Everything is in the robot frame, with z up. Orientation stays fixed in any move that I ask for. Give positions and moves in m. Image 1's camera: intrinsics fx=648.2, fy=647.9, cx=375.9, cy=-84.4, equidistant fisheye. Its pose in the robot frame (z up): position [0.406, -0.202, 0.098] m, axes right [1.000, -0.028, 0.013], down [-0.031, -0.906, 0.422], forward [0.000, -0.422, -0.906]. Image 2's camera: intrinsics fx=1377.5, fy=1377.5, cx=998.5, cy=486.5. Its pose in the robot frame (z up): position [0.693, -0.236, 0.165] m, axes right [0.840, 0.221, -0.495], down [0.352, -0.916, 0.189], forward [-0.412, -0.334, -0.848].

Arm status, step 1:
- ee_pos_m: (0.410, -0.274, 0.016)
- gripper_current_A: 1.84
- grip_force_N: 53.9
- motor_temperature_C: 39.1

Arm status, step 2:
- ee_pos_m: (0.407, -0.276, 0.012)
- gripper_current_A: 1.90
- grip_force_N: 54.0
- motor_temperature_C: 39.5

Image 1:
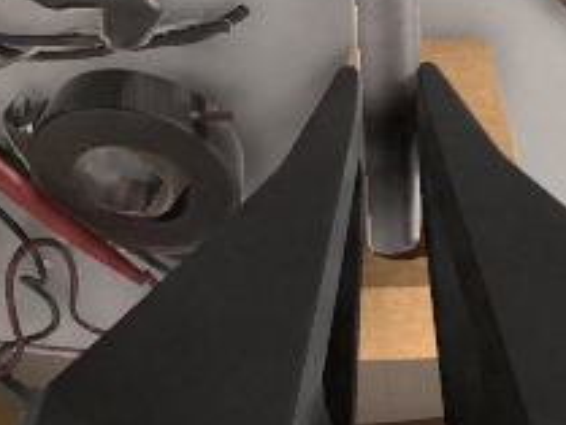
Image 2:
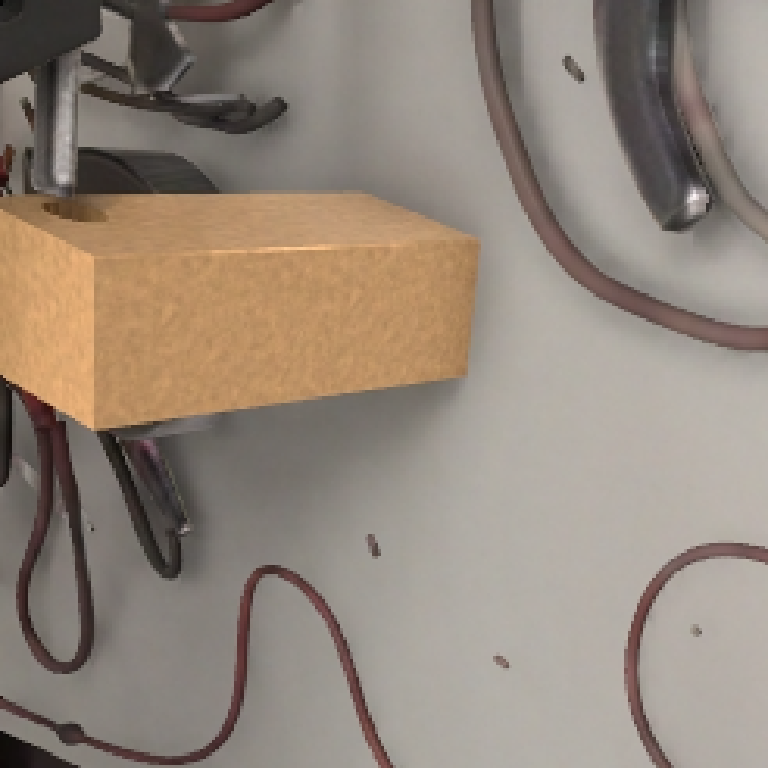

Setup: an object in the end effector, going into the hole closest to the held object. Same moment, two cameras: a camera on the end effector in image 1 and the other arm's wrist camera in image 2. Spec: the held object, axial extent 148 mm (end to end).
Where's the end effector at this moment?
(0.407, -0.276, 0.012)

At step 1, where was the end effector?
(0.410, -0.274, 0.016)

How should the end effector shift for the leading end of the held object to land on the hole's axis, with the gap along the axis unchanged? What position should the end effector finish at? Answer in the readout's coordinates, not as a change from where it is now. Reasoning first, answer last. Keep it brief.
Now at (0.407, -0.276, 0.012)
Move by (0.002, 0.000, -0.003)
x: 0.407 + 0.002 = 0.409
y: -0.276 + 0.000 = -0.276
z: 0.012 - 0.003 = 0.009
So: (0.409, -0.276, 0.009)
